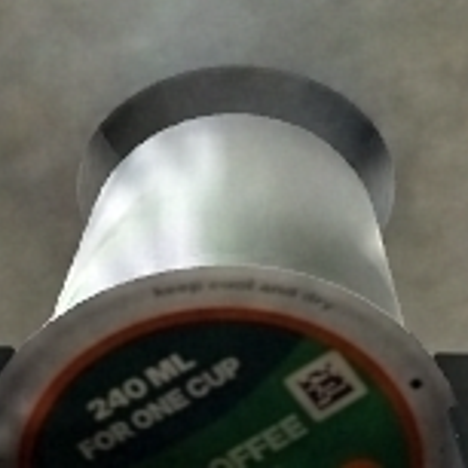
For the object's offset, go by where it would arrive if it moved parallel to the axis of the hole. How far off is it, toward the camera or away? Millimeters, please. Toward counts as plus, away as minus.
-0.8 mm

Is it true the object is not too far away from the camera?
No

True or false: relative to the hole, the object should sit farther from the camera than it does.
False

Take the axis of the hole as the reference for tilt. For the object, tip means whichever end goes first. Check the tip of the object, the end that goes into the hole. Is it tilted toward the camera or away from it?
Away from it

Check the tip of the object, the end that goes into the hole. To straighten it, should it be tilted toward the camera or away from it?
Toward the camera

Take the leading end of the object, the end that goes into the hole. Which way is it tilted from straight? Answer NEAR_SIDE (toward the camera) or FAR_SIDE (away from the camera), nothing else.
FAR_SIDE
